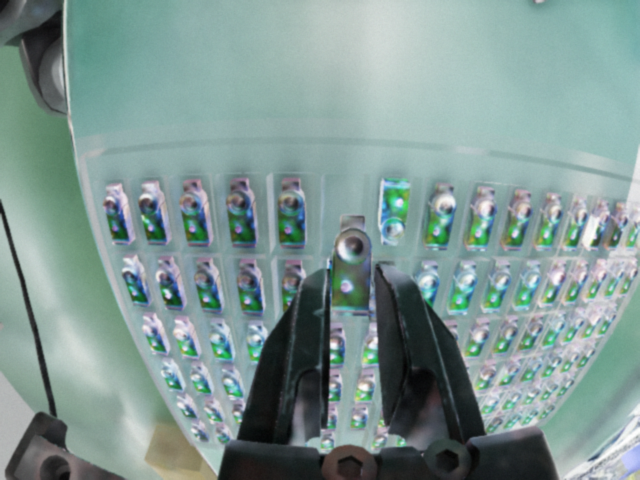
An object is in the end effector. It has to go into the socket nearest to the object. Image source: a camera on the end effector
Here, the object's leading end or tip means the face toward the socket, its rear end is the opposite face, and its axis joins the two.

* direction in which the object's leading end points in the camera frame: [0.04, -0.11, 0.99]
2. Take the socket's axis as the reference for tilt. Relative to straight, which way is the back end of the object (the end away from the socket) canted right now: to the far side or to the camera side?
Camera side
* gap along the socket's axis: 39.9 mm
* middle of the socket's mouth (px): (343, 217)
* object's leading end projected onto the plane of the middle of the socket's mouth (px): (343, 217)
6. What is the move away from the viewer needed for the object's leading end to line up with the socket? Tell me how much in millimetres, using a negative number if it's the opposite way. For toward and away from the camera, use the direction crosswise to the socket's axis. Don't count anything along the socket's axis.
0.2
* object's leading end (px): (350, 262)
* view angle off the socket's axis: 23 degrees
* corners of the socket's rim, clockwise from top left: (321, 173), (370, 174), (363, 256), (319, 255)
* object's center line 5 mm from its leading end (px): (351, 265)
